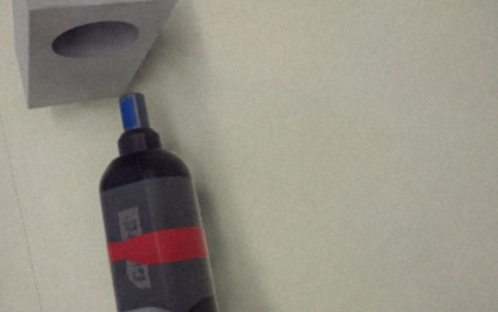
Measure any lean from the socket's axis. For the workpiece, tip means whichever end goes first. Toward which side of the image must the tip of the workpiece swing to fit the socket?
Left

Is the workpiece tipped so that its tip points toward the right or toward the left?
Its tip points toward the right.

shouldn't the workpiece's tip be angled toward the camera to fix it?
yes

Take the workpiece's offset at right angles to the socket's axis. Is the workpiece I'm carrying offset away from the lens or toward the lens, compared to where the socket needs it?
It's offset away from the lens.

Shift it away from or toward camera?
Toward

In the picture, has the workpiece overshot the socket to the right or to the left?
It has overshot to the right.

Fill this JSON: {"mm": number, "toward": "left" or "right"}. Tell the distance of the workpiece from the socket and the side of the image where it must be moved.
{"mm": 8, "toward": "left"}
